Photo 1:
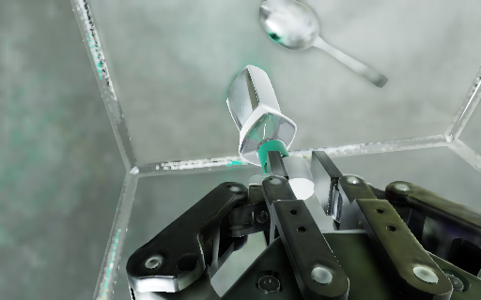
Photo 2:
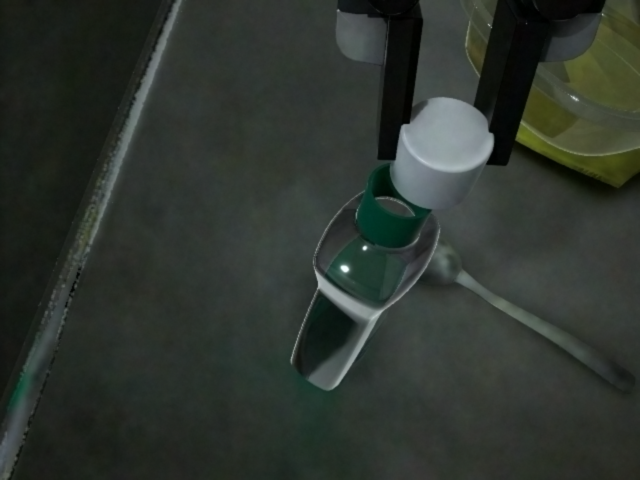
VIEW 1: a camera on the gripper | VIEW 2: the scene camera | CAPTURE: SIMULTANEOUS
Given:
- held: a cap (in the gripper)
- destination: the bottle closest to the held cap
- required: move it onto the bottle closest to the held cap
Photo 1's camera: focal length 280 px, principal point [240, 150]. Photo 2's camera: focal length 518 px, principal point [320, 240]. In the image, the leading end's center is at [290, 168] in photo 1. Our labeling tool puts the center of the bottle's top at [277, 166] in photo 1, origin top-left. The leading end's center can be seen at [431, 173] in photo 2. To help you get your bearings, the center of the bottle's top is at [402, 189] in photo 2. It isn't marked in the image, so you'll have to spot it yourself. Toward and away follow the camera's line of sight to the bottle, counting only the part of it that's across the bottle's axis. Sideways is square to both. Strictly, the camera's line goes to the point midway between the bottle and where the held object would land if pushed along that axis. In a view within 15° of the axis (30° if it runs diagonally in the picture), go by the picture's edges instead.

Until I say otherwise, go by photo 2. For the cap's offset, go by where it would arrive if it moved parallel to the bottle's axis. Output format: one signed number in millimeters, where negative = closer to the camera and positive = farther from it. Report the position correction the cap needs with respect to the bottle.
-4
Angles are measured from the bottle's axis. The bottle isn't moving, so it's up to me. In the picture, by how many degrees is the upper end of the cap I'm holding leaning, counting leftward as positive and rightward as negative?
3.2°
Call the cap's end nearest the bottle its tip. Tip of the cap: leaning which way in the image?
Right
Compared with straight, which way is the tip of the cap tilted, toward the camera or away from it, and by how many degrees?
Away from the camera, 7.2°
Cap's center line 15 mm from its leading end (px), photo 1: [294, 187]
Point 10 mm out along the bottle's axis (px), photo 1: [281, 176]
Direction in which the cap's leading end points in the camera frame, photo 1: [-0.06, -0.68, 0.73]
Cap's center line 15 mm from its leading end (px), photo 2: [445, 139]
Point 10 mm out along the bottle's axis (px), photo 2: [412, 167]
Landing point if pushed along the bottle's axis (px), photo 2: [424, 187]
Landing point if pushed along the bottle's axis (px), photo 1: [287, 162]
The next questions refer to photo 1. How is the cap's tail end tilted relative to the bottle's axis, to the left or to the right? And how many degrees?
Left, 7.2°
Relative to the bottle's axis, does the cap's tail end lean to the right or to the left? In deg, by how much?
Left, 7.2°
